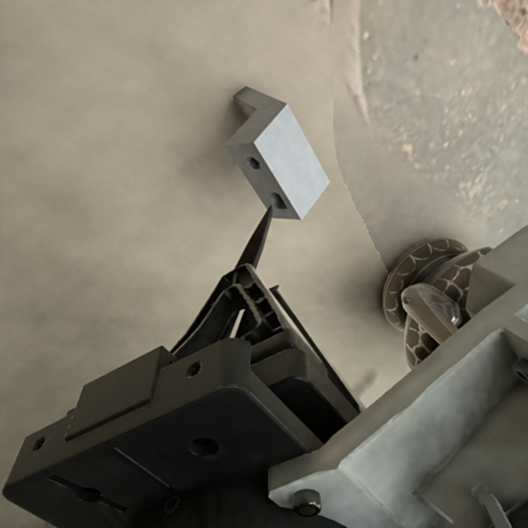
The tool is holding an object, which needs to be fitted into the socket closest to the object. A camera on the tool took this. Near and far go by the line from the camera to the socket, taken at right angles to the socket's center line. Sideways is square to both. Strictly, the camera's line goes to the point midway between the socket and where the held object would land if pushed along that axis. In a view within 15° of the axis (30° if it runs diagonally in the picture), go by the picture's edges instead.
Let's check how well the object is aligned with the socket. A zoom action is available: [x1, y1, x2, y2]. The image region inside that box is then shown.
[220, 180, 320, 280]
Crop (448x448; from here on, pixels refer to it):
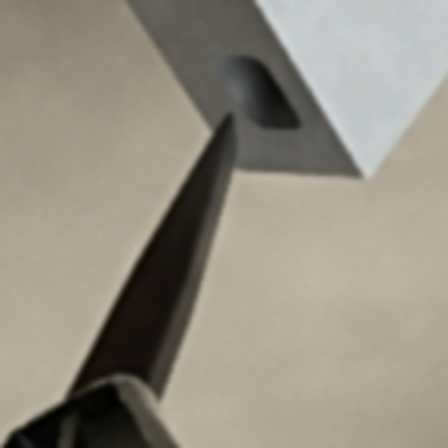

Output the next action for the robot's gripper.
Tilt the object's tail end 11° left and 13° away from the camera, pivoting on its leading end. Roll it 24° counterclockwise, as seen from its tail end. Move the object 2.8 mm towards the camera. Then slide it straight in.

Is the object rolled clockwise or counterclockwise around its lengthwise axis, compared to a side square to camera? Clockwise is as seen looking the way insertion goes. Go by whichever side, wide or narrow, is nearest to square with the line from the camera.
counterclockwise

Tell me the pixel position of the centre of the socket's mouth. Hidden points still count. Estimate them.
(257, 93)

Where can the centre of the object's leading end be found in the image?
(232, 130)

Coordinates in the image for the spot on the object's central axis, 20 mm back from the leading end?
(170, 273)

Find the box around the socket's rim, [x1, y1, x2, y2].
[206, 55, 307, 130]

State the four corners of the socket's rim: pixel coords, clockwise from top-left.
(206, 55), (260, 55), (307, 130), (253, 128)

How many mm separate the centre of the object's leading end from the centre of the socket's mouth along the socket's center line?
3.6 mm

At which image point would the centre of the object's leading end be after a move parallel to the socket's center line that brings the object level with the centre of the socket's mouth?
(252, 106)

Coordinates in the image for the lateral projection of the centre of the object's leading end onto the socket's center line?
(237, 117)

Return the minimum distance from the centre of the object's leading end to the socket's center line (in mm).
2.8
